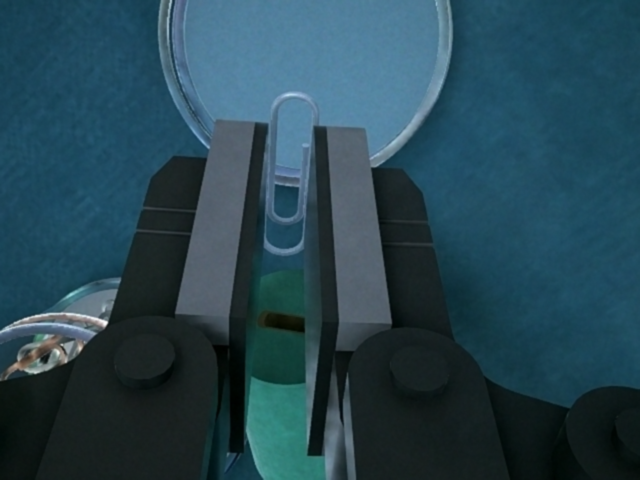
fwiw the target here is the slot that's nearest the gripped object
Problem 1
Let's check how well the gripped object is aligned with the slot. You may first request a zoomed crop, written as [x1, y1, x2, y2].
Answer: [80, 20, 470, 410]
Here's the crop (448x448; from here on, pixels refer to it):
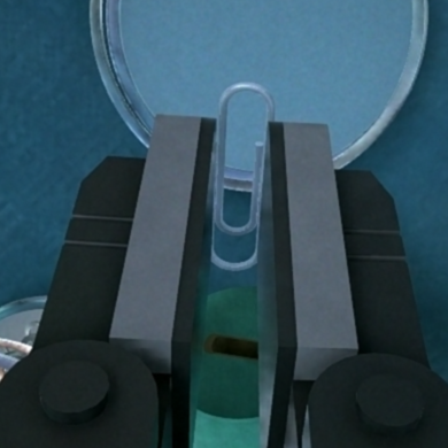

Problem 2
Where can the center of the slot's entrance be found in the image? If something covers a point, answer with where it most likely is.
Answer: (244, 348)

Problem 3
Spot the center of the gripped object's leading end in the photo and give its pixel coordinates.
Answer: (233, 269)

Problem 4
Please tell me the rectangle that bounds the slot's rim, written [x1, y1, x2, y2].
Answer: [209, 335, 278, 361]

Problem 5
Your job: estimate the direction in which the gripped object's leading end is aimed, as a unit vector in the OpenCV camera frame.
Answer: [-0.07, 0.75, 0.65]

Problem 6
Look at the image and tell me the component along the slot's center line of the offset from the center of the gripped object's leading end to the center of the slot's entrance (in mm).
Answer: 11.8 mm

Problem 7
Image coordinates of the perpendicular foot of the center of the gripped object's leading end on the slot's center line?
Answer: (235, 293)

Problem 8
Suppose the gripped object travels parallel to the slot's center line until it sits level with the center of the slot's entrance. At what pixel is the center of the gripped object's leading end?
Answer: (241, 324)

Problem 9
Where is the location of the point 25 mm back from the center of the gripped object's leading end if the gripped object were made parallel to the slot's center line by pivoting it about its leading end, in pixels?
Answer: (210, 119)

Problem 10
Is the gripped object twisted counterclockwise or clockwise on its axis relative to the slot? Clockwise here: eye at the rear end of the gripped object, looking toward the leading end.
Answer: Counterclockwise

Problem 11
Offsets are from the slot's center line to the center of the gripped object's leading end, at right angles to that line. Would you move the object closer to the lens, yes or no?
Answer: Yes

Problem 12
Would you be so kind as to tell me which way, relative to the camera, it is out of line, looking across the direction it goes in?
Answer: Away from the camera

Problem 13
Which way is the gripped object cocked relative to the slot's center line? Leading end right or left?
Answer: Left

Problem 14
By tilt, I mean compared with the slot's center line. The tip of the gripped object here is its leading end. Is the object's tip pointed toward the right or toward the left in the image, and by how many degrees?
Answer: Toward the left, 9°

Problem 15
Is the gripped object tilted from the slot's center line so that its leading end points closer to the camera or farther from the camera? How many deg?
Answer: Closer, 5°

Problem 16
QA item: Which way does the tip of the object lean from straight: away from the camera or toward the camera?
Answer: The tip leans 5° toward the camera.

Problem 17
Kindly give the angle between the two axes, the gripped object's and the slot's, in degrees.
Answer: 10°

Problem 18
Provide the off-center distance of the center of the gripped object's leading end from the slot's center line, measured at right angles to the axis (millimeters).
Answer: 4.2 mm
